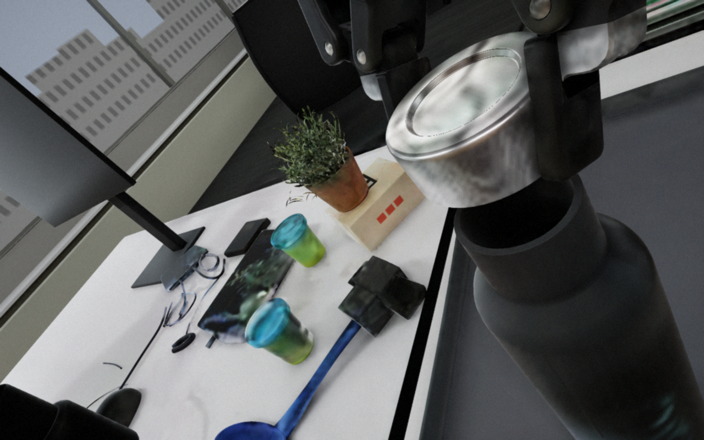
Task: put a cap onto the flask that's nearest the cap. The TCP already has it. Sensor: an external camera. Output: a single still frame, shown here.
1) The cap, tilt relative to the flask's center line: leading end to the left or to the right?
right
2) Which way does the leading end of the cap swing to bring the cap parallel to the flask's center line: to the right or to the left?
left
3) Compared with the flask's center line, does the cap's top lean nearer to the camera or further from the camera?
nearer
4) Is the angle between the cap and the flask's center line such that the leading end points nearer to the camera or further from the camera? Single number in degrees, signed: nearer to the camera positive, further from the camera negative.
-2.0
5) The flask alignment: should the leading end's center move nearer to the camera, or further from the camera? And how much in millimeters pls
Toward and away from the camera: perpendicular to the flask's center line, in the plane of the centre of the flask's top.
0.5 mm further
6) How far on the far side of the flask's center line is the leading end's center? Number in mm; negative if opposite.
-0.5
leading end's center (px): x=491, y=144
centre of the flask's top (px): x=512, y=203
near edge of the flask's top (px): x=535, y=246
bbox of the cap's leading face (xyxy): [418, 86, 581, 209]
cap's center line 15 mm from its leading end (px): x=471, y=111
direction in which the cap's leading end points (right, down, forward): [0.60, 0.61, 0.52]
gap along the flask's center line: 28.1 mm
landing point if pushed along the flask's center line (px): x=521, y=200
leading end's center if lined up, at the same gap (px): x=481, y=149
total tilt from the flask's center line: 2.8 degrees
